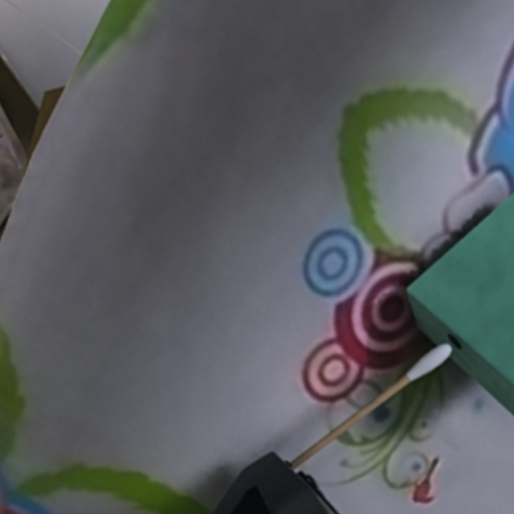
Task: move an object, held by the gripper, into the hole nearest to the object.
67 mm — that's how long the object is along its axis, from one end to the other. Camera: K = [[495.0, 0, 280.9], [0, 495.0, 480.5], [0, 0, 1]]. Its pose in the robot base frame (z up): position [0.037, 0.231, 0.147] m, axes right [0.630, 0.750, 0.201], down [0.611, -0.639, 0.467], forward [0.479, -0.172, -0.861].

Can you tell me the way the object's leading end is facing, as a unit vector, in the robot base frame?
[0.02, 1.00, 0.09]
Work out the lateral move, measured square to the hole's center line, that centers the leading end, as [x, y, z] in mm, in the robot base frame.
[2.6, 0.0, -5.0]
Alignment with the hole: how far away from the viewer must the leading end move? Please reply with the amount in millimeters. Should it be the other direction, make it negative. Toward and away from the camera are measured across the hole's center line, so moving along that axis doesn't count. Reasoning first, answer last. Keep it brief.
Leading end at [450, 346], hole at [454, 341]
Gap along the axis ≈ 2.8 mm
Pushed straight in, it lands at [460, 337]
Its miss has a component of 6.4 px toward the viewer
Scale that way ≈ 1.13 px/mm
Offset = 6.4 / 1.13 = 5.7 mm
Answer: +5.7
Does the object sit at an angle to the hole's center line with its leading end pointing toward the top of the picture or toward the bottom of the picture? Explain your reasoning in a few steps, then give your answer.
Leading end at [450, 346]
30 mm back along its center line: [349, 422]
If it were straight, that would be at [353, 428]
The difference has a component of 7.2 px toward the top of the picture
At about 3.96 px/mm, that's 7.2 / 3.96 = 1.8 mm
Its rear end leans asin(1.8 / 30) = 3° that way, so its leading end points toward the bottom of the picture
Answer: down
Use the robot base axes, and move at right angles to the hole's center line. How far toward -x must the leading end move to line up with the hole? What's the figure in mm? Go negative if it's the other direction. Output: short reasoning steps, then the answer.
Move toward the bottom of the picture ≈ -0.2 mm, along [0.87, 0.00, 0.50]
Move away from the viewer ≈ 5.6 mm, along [0.50, 0.00, -0.87]
x: -0.2 × 0.87 + 5.6 × 0.5 = 2.6 mm
Answer: -2.6
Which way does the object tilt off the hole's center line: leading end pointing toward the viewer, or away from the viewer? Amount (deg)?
4° toward
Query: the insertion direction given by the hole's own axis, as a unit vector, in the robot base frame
[0.00, 1.00, 0.00]
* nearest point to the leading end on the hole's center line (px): [445, 349]
